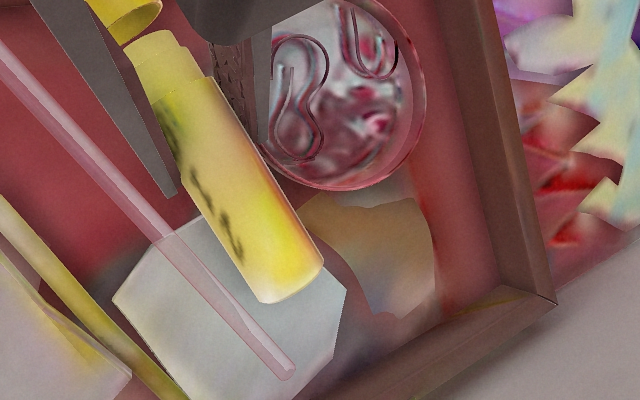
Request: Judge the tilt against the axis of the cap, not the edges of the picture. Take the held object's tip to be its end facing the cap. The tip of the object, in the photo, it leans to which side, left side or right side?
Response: right
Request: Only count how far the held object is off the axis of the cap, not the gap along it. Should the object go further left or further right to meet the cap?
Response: left
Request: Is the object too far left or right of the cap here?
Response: right
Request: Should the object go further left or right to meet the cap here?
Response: left
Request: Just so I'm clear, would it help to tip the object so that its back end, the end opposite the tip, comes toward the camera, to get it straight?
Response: No
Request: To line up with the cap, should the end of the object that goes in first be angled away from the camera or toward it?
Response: toward
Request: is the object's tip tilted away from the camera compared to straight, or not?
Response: yes
